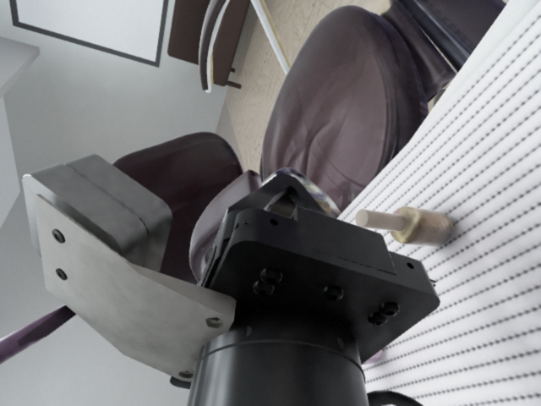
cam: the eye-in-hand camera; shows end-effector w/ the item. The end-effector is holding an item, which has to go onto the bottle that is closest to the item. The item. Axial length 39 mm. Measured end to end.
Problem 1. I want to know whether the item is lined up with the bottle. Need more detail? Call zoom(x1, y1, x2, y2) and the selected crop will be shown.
zoom(240, 120, 410, 290)
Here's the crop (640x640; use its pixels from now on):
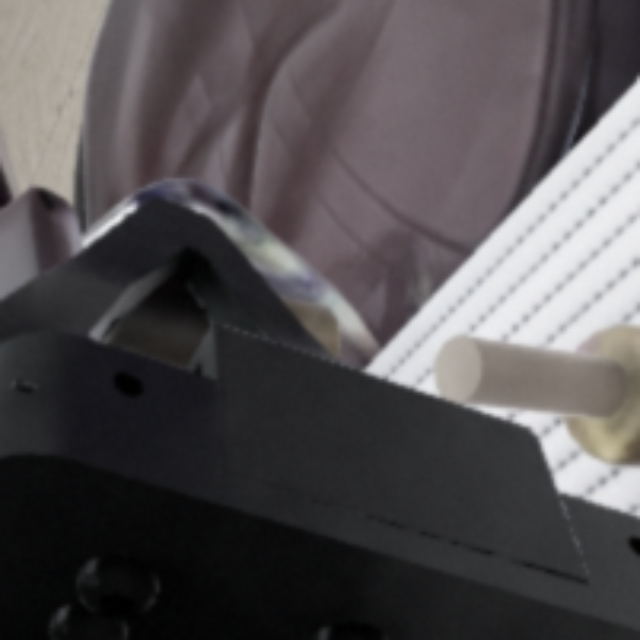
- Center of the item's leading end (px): [317, 352]
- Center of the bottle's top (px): [457, 369]
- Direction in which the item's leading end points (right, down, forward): [0.92, 0.20, 0.32]
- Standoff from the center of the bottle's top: 25.7 mm
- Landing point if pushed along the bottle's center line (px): [438, 367]
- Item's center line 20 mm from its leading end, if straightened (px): [213, 339]
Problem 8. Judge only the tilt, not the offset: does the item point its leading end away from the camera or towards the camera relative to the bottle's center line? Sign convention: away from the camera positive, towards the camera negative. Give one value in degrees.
-5
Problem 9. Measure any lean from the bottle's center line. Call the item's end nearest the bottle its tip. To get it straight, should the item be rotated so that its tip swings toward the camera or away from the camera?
Away from the camera
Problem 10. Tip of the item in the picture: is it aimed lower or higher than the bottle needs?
lower
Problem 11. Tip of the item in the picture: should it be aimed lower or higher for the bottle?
higher
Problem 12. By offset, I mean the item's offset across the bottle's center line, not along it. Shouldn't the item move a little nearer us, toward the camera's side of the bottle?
Yes
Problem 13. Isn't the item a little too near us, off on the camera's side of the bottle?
No
